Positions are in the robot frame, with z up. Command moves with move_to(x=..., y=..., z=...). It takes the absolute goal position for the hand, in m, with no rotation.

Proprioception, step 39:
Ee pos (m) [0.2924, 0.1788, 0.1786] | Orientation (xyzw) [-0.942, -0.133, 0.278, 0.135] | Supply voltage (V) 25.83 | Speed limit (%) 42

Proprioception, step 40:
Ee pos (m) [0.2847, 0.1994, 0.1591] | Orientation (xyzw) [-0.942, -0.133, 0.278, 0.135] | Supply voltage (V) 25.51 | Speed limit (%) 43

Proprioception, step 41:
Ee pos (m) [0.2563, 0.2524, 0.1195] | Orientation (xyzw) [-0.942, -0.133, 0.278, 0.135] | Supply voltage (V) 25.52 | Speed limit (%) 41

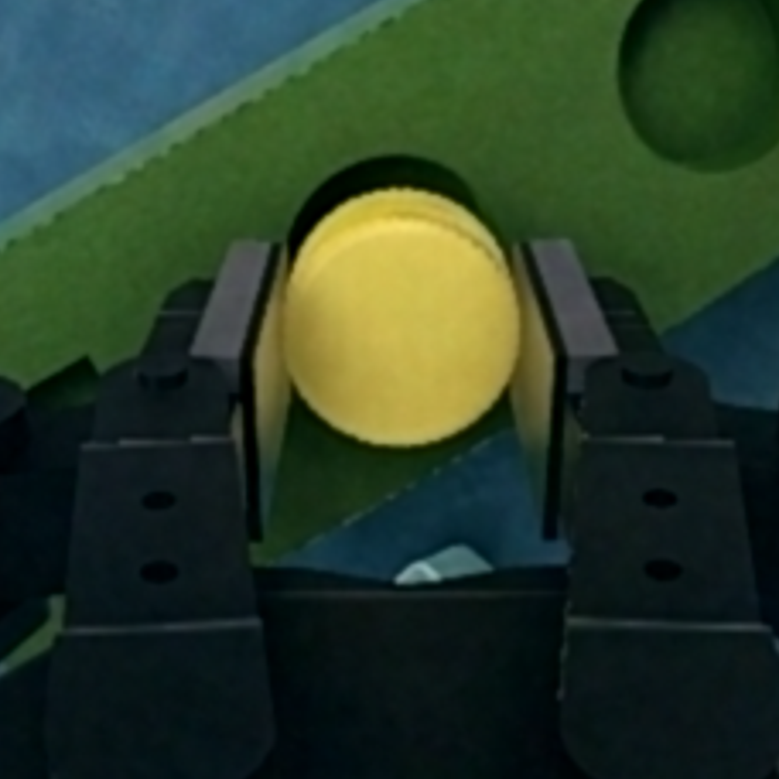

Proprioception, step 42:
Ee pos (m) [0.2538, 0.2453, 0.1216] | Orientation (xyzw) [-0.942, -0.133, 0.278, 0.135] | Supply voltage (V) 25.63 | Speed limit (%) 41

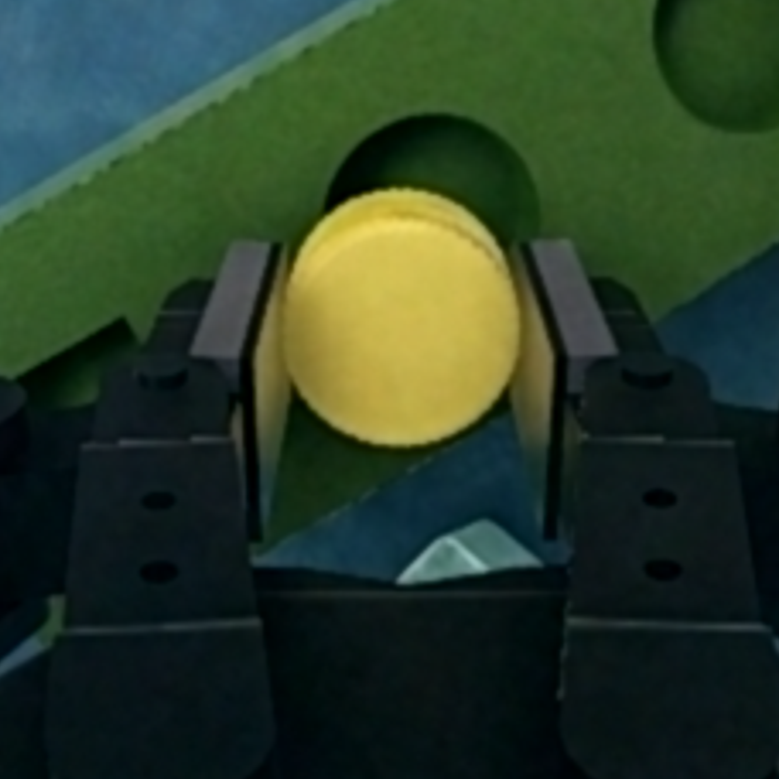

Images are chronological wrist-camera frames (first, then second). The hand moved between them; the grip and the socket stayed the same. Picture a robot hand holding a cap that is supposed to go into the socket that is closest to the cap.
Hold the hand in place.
move_to(x=0.2538, y=0.2453, z=0.1216)
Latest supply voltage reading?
25.63 V
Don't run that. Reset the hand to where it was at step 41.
move_to(x=0.2563, y=0.2524, z=0.1195)
